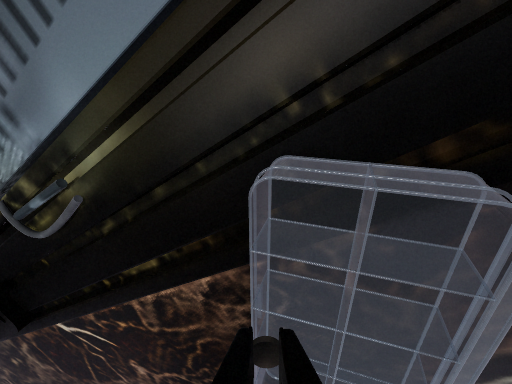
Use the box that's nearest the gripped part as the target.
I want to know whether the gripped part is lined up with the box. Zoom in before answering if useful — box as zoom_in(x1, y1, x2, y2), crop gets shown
zoom_in(160, 124, 420, 384)
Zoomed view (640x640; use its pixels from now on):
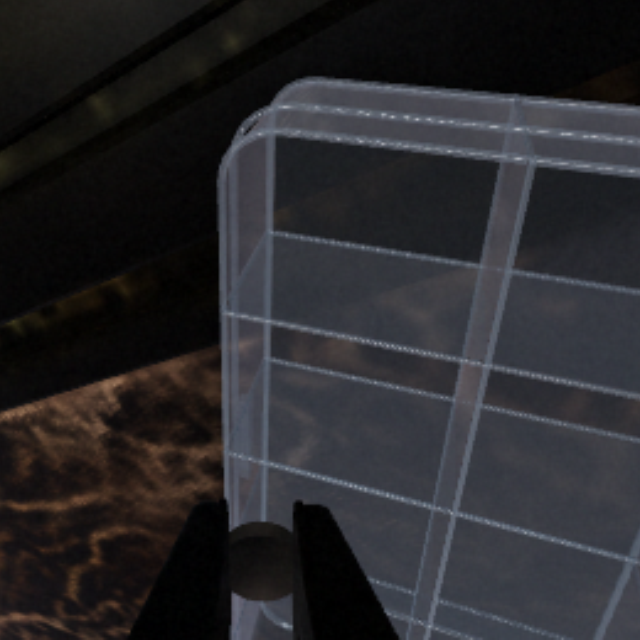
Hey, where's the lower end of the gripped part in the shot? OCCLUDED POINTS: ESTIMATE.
(261, 547)
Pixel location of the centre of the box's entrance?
(329, 540)
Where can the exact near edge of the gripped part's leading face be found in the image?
(266, 514)
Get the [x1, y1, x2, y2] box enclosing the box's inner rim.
[228, 454, 451, 624]
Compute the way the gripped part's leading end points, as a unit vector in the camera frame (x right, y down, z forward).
[0.05, -0.29, 0.96]
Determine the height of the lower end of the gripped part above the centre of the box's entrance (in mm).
2.2 mm
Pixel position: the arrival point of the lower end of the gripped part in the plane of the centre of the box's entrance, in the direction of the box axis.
(265, 533)
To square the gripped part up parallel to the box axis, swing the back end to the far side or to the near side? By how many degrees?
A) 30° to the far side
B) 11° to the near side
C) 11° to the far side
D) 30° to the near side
C
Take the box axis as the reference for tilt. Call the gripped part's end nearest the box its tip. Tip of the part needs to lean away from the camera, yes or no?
No
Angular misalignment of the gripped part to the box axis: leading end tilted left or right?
Left
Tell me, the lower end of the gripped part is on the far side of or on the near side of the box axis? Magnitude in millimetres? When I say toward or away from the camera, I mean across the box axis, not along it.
Far side, 3.8 mm
